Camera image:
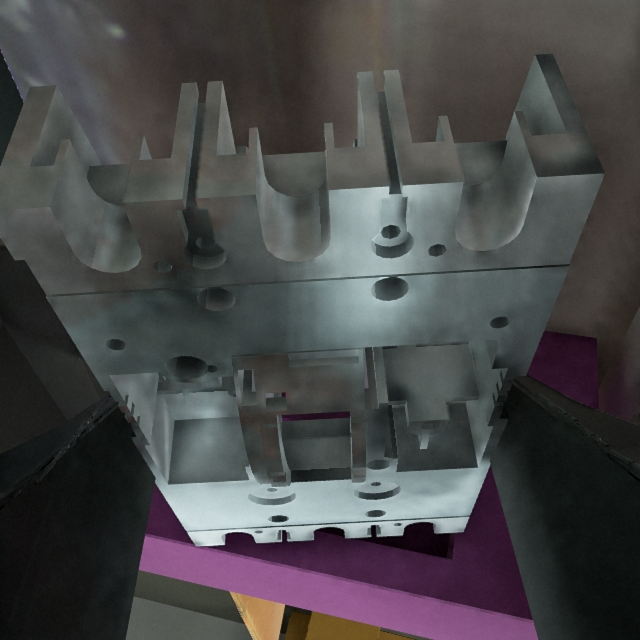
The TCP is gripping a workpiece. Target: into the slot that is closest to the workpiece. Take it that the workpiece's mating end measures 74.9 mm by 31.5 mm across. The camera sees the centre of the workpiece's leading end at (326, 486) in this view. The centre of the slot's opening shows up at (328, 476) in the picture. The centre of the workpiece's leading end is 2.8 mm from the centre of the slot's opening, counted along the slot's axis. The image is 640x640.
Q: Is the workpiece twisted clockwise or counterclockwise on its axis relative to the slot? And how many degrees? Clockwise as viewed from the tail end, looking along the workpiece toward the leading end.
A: 16 degrees counterclockwise
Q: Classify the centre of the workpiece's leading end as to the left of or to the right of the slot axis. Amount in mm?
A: 1 mm left
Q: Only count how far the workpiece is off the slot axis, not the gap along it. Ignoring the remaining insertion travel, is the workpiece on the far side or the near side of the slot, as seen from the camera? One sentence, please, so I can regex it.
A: It is on the near side.
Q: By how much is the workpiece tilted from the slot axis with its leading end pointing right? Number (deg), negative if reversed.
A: 0
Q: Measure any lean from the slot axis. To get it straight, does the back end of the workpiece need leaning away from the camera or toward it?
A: Away from the camera
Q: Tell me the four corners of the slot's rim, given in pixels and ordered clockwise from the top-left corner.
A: (225, 407), (464, 449), (452, 559), (188, 503)
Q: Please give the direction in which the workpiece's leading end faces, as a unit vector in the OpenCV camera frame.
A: [0.05, 0.59, 0.81]
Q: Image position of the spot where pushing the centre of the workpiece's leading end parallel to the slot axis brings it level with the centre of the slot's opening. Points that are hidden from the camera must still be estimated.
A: (327, 490)
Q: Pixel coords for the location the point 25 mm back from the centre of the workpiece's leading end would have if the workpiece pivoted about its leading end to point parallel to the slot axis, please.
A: (322, 445)
